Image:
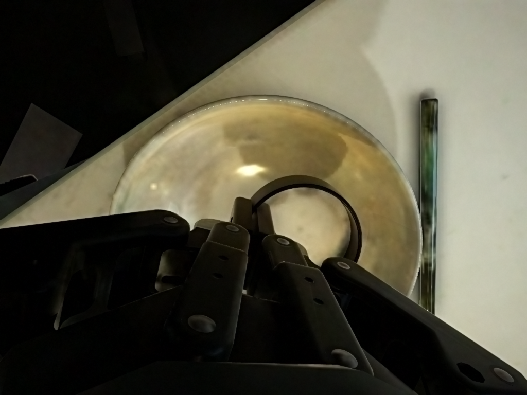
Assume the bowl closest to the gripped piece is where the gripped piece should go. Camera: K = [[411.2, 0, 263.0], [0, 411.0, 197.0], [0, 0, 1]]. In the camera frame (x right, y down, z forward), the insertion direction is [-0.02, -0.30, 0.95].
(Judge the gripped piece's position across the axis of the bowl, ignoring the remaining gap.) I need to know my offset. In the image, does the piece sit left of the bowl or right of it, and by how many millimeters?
Right of it, 16.2 mm

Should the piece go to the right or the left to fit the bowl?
It should go to the left.

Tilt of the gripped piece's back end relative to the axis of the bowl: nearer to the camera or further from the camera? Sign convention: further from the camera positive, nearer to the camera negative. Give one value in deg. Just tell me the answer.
0

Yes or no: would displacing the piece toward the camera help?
No

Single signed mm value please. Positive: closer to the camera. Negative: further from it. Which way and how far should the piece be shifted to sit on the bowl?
-10.9

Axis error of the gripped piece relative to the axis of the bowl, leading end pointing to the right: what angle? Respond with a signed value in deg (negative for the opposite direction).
-4

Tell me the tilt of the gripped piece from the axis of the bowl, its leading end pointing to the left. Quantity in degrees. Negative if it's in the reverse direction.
4

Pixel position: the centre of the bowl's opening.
[262, 256]

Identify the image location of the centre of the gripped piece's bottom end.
[296, 231]

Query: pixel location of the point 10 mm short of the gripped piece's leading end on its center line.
[299, 240]

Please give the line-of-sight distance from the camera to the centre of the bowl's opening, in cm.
18.6 cm

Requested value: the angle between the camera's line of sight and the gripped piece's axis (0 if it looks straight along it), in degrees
23°

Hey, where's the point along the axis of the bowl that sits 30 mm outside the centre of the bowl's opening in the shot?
[263, 291]

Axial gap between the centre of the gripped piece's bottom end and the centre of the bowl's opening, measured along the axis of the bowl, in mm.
2.0 mm

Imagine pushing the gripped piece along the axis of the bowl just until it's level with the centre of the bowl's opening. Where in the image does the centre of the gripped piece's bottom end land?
[295, 229]

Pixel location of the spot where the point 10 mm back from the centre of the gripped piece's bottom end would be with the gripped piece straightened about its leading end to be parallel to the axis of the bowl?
[298, 240]
